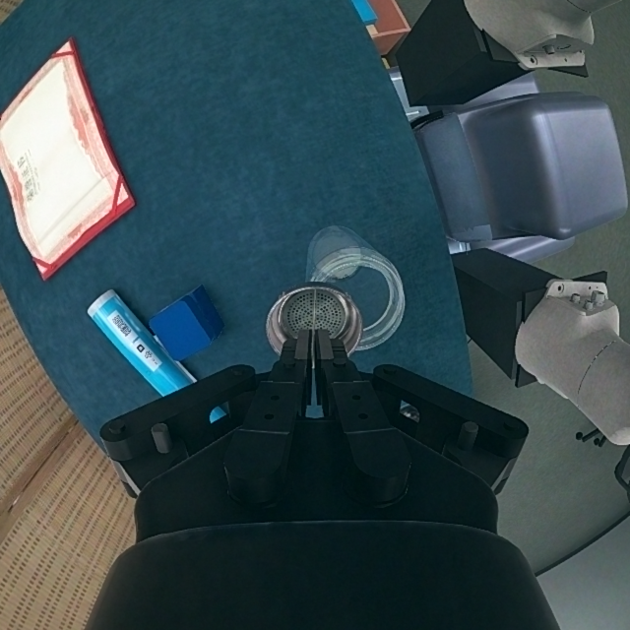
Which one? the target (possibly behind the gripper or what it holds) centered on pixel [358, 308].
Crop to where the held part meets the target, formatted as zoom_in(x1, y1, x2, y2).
zoom_in(190, 190, 460, 460)
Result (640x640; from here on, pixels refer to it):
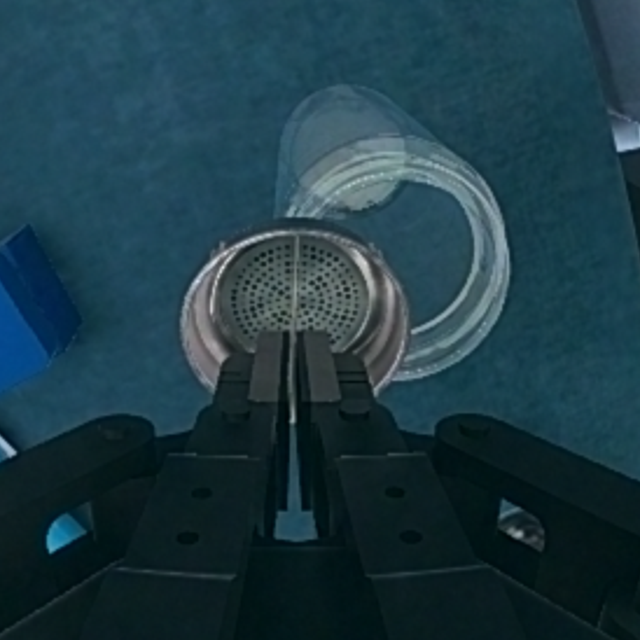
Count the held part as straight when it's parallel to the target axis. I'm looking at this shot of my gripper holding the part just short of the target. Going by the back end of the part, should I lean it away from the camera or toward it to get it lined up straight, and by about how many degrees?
Toward the camera, 8.2°
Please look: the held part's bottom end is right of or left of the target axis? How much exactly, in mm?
Left, 27 mm
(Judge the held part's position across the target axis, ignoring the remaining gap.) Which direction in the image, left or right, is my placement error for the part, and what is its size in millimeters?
Left, 27 mm
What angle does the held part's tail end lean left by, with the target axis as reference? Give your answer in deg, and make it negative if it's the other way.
1.9
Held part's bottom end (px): (295, 301)
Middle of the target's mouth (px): (400, 280)
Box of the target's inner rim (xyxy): [298, 180, 497, 371]
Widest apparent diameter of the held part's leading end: 180 px
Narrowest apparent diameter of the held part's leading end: 156 px
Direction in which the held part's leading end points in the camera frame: [-0.02, -0.50, 0.87]
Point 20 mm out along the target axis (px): (413, 310)
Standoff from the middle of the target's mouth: 12 mm
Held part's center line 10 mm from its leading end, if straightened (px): (295, 317)
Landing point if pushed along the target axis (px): (294, 283)
